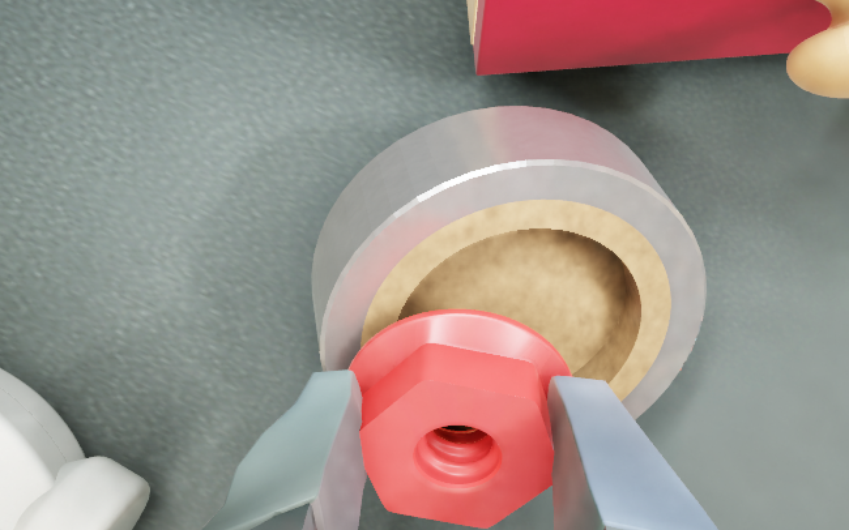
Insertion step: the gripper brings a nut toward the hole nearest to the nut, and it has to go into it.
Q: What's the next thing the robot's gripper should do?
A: Tilt the nut's tail end 12° to the right and 4° away from the viewer, pivoting on its leading end. Shift the nut 12 mm to the right and 2 mm toward the viewer. Then slide it straight in.
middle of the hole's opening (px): [518, 337]
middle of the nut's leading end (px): [459, 399]
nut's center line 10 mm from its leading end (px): [457, 445]
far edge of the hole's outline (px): [545, 422]
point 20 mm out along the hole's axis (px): [553, 423]
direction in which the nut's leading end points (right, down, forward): [0.04, -0.58, 0.81]
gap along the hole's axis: 7 mm
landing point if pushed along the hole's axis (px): [451, 372]
